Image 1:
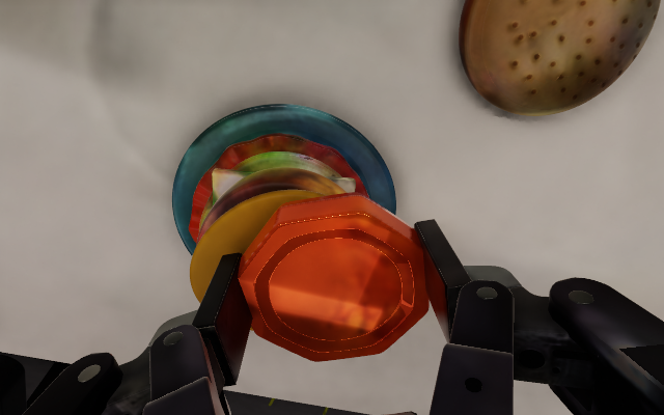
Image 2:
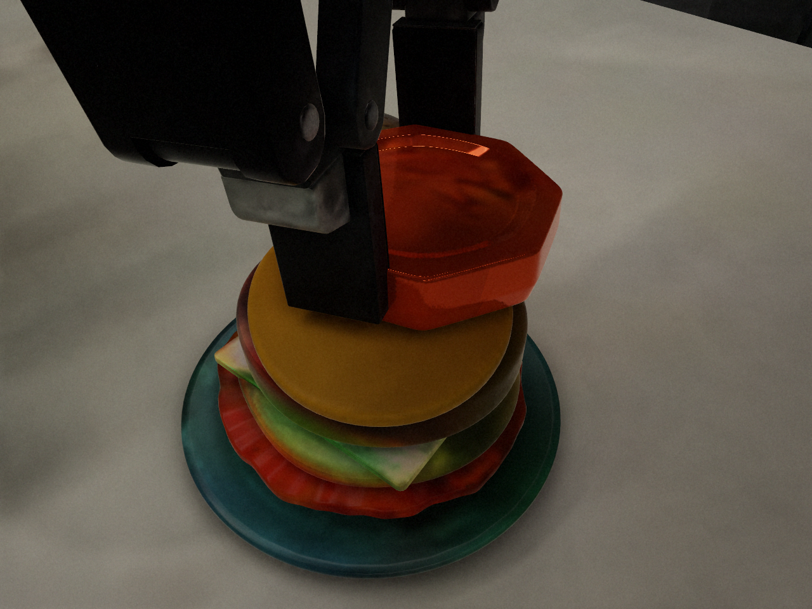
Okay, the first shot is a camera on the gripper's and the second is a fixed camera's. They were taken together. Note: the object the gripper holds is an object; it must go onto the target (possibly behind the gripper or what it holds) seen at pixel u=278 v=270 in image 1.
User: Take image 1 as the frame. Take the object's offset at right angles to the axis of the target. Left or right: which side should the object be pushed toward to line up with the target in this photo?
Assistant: left

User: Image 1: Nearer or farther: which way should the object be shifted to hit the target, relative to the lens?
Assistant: Farther
